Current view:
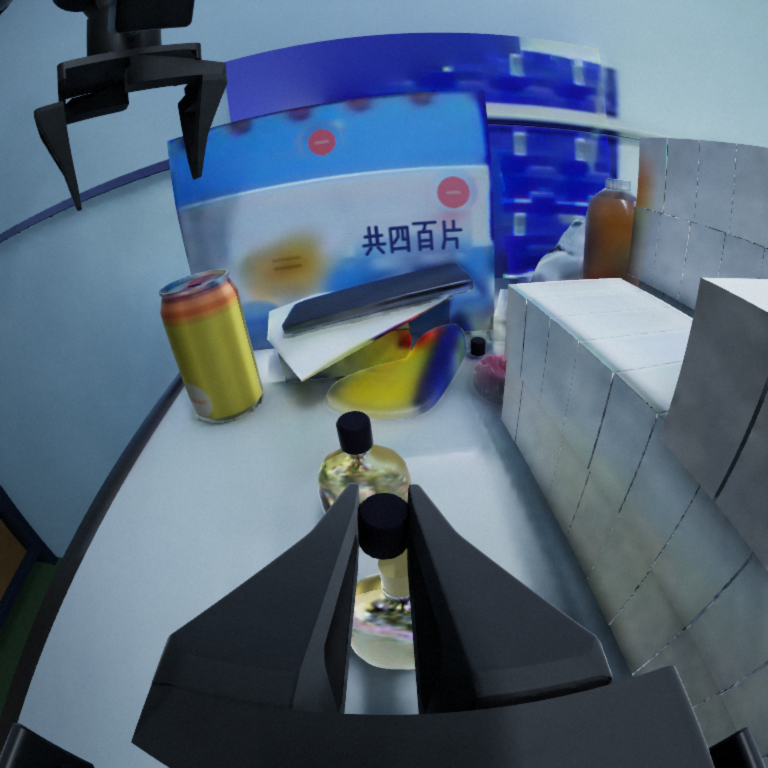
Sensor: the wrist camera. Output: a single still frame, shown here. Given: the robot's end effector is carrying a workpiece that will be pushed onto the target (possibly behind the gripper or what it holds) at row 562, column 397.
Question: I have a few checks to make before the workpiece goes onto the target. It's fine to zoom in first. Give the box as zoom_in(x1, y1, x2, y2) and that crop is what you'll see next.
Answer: zoom_in(330, 510, 440, 620)
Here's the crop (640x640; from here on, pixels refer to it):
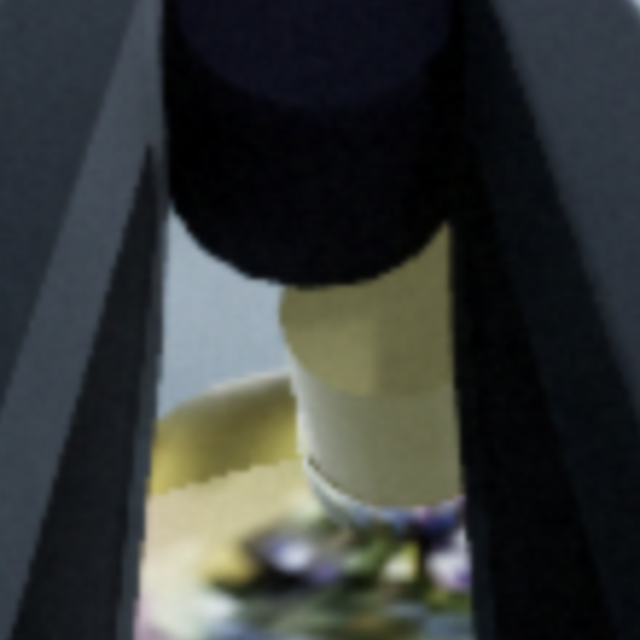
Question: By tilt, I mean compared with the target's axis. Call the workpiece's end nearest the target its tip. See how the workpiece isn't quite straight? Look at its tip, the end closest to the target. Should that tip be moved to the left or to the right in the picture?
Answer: Right
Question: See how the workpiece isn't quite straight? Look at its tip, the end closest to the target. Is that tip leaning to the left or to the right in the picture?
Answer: Left
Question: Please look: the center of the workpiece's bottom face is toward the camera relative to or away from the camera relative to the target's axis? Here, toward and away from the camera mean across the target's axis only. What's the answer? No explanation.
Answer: away
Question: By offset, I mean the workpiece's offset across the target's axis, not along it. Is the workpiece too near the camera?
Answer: No
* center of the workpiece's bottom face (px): (312, 175)
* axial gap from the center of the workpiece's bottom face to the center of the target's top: 3.8 mm
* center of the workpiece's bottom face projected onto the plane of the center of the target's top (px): (320, 217)
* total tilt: 6°
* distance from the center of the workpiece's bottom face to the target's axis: 6.9 mm
